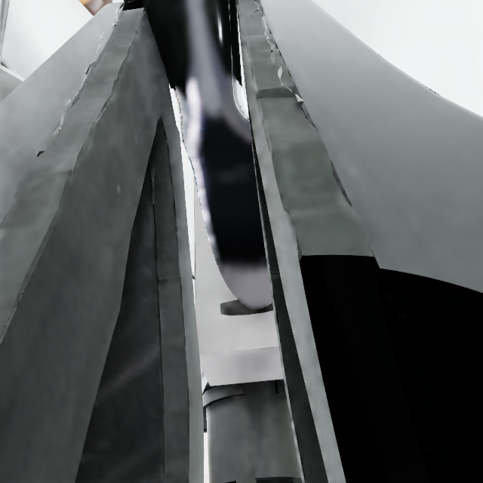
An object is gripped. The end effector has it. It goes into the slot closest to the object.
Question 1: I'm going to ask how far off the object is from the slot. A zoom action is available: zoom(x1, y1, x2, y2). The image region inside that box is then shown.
zoom(190, 200, 340, 350)
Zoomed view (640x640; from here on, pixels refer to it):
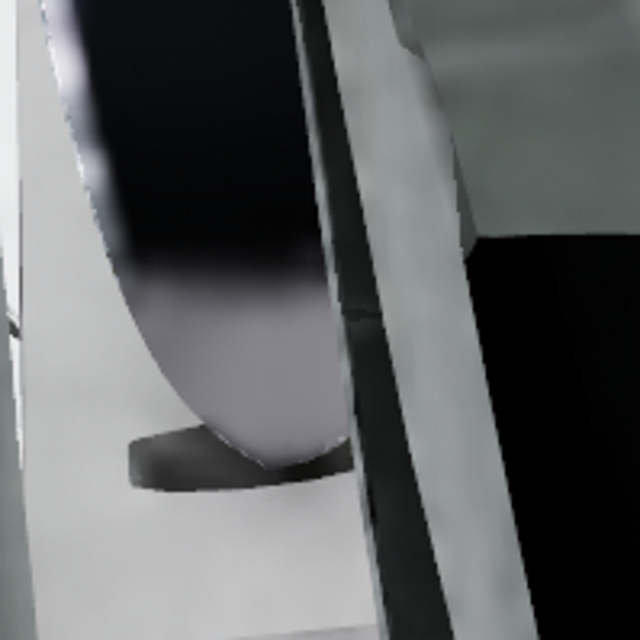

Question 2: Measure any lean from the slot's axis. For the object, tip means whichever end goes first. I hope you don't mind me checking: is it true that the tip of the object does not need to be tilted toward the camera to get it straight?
No

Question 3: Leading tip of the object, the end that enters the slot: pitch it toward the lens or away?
Toward the lens

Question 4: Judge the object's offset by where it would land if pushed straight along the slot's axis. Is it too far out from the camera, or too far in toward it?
Too far in toward the camera, 1.6 mm.

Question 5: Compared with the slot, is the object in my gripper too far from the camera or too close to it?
It's too close to the camera.
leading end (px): (287, 463)
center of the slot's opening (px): (256, 452)
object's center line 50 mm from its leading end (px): (254, 240)
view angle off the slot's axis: 27°
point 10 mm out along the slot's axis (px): (246, 394)

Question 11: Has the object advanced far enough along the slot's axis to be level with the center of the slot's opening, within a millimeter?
yes
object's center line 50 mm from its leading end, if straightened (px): (228, 101)
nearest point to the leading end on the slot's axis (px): (256, 450)
